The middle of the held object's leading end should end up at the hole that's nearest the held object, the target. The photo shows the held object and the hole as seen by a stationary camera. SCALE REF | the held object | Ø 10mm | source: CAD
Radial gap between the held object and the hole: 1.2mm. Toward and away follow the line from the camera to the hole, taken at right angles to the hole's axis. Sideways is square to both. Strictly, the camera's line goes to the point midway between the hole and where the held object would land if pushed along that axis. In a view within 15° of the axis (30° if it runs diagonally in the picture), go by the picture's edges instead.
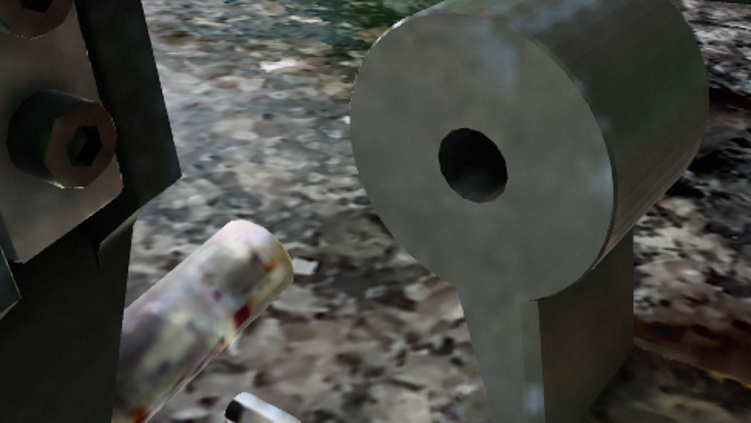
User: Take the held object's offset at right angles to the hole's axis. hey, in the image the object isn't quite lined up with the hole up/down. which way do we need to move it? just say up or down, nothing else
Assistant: down
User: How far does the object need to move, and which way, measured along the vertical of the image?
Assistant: 6 mm toward the bottom
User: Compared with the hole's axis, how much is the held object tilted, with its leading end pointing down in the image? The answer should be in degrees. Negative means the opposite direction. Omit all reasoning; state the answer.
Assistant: -8
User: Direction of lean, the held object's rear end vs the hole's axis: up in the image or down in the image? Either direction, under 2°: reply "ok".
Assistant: down
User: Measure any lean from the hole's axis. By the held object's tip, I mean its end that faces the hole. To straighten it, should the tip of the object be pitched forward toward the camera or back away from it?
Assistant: The tip should be pitched back away from the camera.
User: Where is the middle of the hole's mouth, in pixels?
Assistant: (472, 166)
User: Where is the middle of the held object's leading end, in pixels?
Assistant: (263, 251)
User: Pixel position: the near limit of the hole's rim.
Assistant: (499, 148)
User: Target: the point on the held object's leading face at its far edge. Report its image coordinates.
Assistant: (246, 262)
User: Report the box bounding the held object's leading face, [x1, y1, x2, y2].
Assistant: [230, 216, 297, 284]
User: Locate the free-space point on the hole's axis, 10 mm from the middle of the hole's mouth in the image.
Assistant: (434, 192)
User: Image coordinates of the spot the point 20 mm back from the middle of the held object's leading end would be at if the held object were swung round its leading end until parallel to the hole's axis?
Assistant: (121, 341)
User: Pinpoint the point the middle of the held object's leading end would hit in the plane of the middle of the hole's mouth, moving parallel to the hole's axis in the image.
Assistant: (458, 127)
